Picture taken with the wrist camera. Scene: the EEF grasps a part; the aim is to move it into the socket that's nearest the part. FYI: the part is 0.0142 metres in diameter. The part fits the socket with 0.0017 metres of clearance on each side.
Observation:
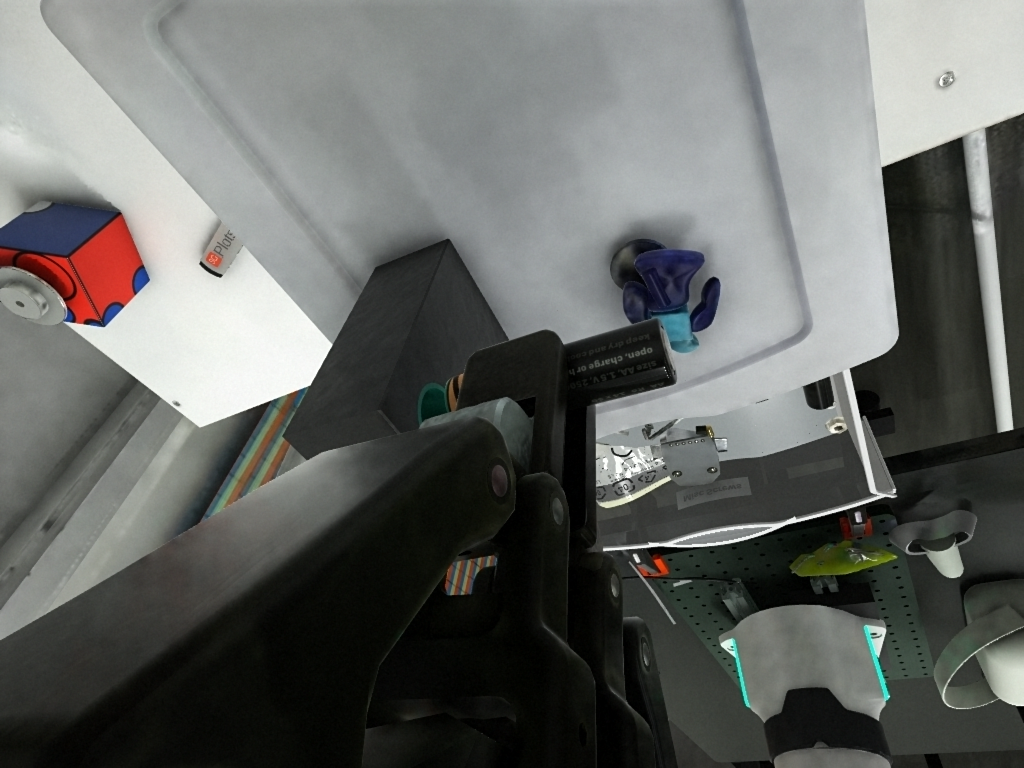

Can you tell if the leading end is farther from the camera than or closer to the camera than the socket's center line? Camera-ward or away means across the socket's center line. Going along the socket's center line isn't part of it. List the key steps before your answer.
Leading end at (454, 407), socket at (440, 421)
Gap along the axis ≈ 9.2 mm
Pushed straight in, it lands at (421, 416)
Its miss has a component of 17.4 px closer to the camera
Scale that way ≈ 2.1 px/mm
Offset = 17.4 / 2.1 = 8.3 mm
So: Closer
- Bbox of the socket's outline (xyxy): [421, 388, 458, 455]
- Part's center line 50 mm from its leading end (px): (665, 350)
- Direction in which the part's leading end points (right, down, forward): [-0.90, 0.25, 0.37]
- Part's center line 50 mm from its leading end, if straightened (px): (665, 352)
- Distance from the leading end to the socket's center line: 8.7 mm
